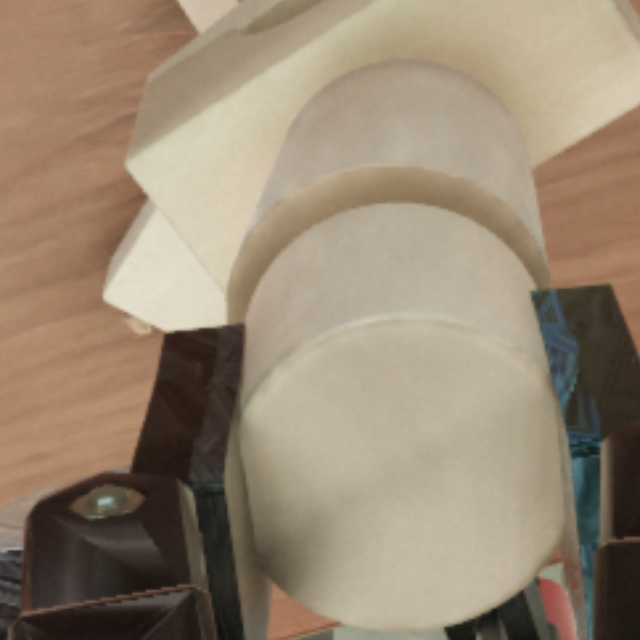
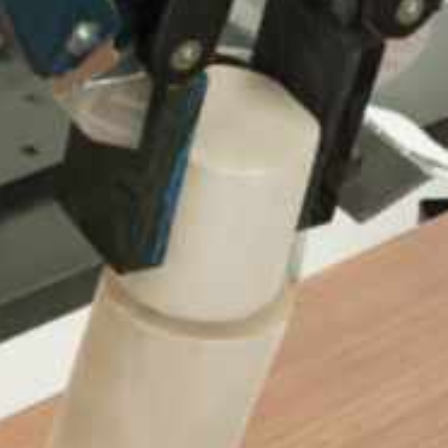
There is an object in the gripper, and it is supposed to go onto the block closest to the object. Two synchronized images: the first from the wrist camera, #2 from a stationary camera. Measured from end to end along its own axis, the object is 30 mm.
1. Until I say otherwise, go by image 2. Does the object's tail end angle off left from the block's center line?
No

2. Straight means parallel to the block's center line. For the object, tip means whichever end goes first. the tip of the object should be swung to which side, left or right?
right

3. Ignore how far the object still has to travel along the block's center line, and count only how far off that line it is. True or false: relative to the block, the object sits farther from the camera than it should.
True

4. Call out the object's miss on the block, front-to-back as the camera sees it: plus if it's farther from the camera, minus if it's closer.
+1.2 mm

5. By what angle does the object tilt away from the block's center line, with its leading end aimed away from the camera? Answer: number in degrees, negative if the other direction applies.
+5

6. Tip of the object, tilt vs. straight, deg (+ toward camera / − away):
-5°
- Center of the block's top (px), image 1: (389, 315)
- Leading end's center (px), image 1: (394, 344)
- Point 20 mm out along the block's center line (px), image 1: (394, 419)
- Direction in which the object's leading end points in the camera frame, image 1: [-0.02, -0.33, 0.94]
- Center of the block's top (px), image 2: (198, 285)
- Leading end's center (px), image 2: (193, 266)
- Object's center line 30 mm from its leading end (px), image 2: (229, 114)
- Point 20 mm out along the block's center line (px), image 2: (216, 178)
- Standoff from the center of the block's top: 2.6 mm
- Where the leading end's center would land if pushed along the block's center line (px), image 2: (191, 279)
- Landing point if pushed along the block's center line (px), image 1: (394, 332)

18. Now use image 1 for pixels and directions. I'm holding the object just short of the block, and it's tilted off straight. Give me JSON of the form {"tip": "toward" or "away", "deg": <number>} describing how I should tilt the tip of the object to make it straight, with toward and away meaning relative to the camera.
{"tip": "toward", "deg": 6}

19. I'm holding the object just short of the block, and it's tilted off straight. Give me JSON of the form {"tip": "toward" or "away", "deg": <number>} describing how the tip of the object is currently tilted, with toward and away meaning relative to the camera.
{"tip": "away", "deg": 6}
